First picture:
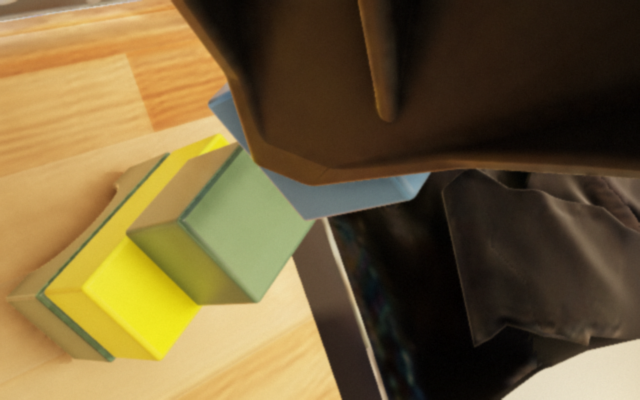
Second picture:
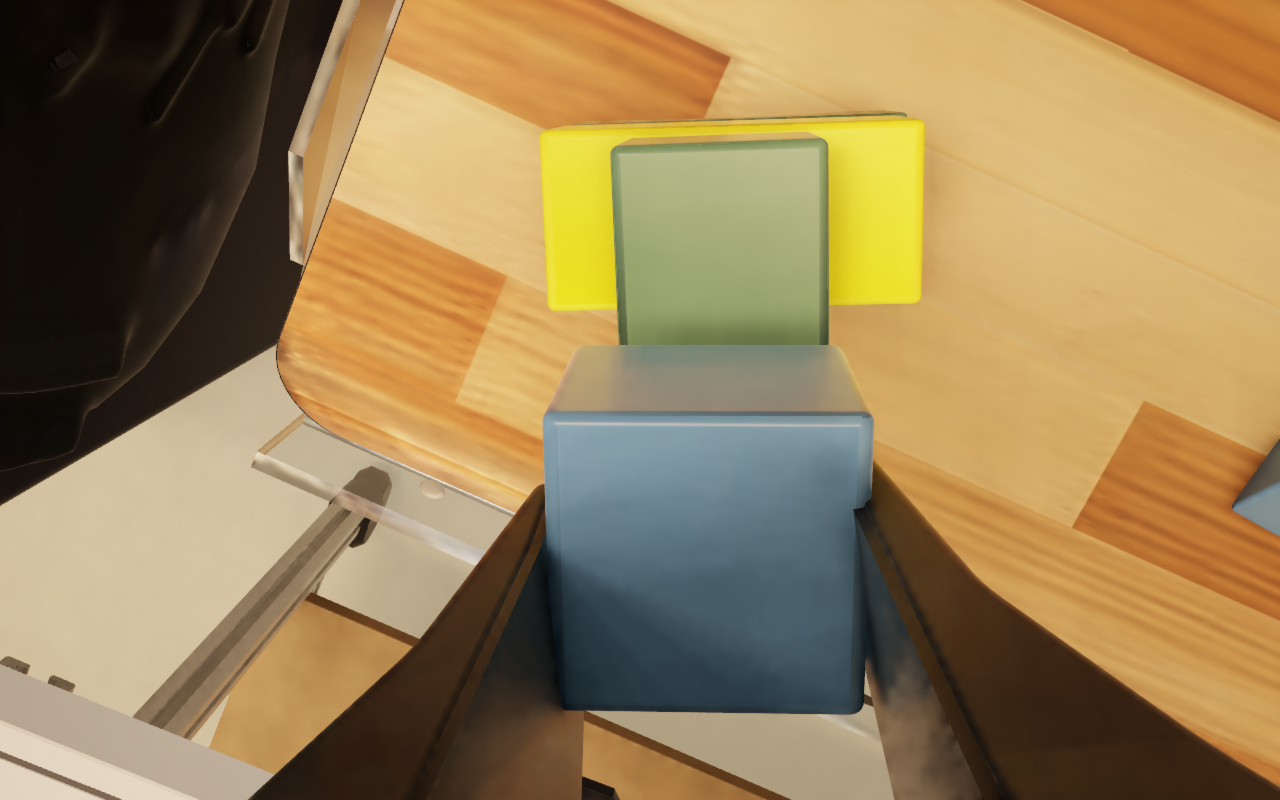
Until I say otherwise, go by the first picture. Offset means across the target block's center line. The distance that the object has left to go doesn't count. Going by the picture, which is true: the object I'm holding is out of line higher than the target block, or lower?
higher
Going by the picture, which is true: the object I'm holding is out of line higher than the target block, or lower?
higher
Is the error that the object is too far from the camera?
No
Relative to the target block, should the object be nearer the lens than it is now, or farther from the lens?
Farther
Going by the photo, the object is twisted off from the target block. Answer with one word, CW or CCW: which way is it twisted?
CW
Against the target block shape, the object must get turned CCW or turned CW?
CCW
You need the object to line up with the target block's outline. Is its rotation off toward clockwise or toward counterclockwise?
It's off toward clockwise.
